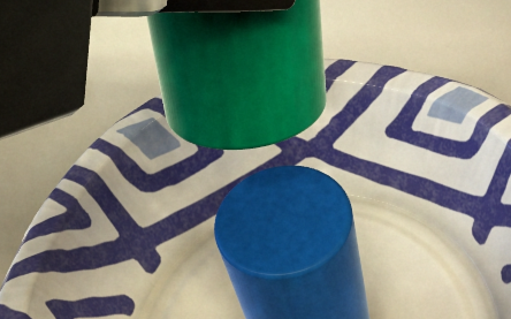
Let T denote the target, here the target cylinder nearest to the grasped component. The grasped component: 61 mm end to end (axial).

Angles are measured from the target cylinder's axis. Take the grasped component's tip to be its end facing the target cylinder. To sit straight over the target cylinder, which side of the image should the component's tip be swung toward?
Right
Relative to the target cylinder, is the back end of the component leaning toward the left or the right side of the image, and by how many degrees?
Toward the right side, 6.7 degrees
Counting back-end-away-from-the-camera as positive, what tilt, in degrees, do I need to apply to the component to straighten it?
-14.8 degrees
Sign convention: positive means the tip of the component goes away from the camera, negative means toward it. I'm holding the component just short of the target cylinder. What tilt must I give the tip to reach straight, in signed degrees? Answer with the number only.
14.8
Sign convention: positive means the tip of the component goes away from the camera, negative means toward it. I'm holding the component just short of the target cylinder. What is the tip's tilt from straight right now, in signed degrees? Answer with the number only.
-14.8
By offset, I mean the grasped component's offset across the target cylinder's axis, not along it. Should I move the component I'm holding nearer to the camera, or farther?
I should move it farther.
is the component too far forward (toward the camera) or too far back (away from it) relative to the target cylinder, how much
too far forward, 1.4 mm
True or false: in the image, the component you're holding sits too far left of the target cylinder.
True
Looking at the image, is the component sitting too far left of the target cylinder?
Yes
